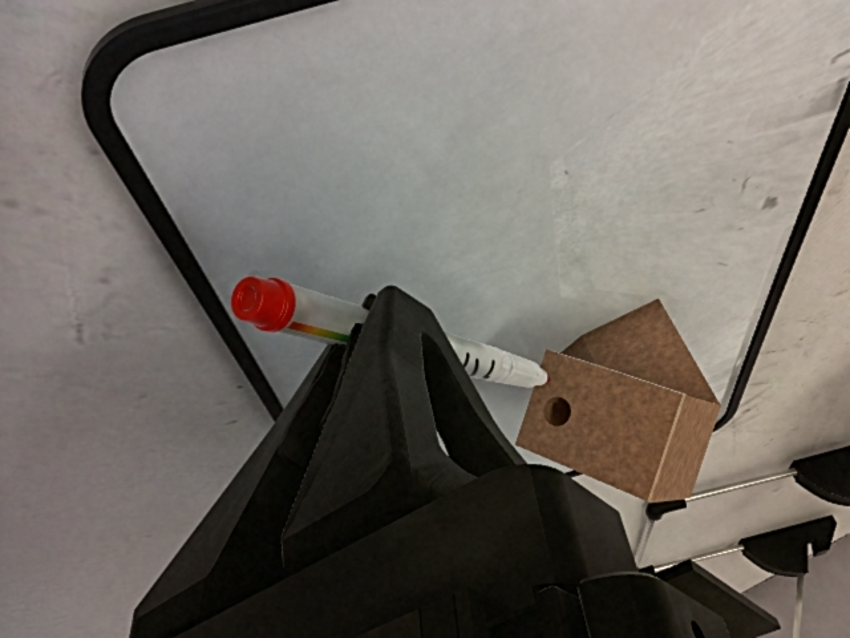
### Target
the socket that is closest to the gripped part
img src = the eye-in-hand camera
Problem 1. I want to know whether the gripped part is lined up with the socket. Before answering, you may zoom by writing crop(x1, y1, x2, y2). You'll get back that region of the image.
crop(460, 320, 620, 480)
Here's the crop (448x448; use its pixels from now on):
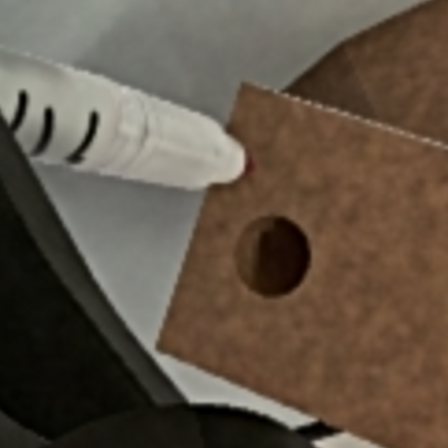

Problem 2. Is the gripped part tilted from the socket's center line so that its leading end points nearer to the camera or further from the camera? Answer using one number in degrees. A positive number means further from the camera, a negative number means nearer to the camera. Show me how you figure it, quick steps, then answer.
If it were straight, the gripped part would be seen about 25° from end-on
It's seen about 24° from end-on
Its rear end leans 25 - 24 = 1° nearer to the camera, so its leading end points further from the camera
Final answer: +1

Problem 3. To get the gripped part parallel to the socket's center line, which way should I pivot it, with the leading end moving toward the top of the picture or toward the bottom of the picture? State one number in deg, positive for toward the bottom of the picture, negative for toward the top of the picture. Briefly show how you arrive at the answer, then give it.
Leading end at [249, 166]
50 mm back along its center line: [31, 107]
If it were straight, that would be at [23, 112]
The difference has a component of 6.3 px toward the top of the picture
At about 10.81 px/mm, that's 6.3 / 10.81 = 0.6 mm
Its rear end leans asin(0.6 / 50) = 1° that way, so its leading end points toward the bottom of the picture
Final answer: -1

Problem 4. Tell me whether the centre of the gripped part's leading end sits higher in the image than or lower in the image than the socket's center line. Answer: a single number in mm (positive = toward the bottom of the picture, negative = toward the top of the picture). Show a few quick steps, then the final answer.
Leading end at [249, 166], socket at [272, 256]
Gap along the axis ≈ 12.8 mm
Pushed straight in, it lands at [294, 177]
Its miss has a component of 81.5 px toward the top of the picture
Scale that way ≈ 8.57 px/mm
Offset = 81.5 / 8.57 = 9.5 mm
Final answer: -9.5

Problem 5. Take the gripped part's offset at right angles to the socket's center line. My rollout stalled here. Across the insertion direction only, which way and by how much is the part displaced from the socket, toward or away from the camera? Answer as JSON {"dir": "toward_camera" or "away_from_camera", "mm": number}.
{"dir": "toward_camera", "mm": 1.0}

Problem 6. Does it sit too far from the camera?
No.
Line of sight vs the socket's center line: 24°
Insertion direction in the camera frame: [0.56, 0.17, 0.81]
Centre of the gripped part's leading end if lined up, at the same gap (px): [225, 248]
